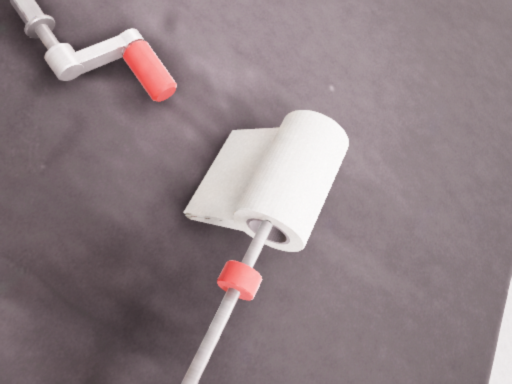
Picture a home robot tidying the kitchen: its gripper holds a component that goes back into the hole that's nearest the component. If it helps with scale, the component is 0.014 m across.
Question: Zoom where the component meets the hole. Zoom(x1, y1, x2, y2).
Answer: zoom(150, 150, 330, 330)
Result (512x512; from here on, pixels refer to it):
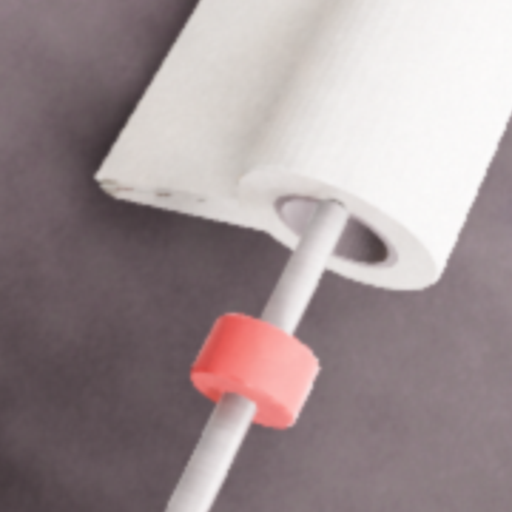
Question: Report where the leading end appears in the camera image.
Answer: (336, 203)
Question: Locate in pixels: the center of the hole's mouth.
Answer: (335, 232)
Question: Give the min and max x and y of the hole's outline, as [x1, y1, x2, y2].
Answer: [282, 200, 388, 263]
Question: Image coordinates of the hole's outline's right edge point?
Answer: (387, 258)
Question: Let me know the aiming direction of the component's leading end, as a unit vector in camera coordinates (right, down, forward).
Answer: [0.41, -0.79, 0.46]
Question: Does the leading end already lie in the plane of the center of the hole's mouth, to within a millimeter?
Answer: Yes
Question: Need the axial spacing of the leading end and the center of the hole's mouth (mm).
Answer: 0.3
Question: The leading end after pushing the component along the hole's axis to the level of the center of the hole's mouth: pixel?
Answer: (337, 201)
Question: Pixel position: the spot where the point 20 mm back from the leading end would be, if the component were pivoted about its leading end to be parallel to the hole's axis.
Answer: (270, 337)
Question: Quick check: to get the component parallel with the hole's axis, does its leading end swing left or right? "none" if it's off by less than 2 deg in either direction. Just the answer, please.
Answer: none
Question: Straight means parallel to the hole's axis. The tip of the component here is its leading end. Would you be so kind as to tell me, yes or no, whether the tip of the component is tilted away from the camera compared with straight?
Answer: Yes
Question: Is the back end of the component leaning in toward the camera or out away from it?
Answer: toward
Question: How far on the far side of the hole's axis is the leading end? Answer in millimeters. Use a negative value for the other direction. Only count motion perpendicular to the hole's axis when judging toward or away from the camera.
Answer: -10.5
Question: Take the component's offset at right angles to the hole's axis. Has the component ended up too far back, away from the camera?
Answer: No
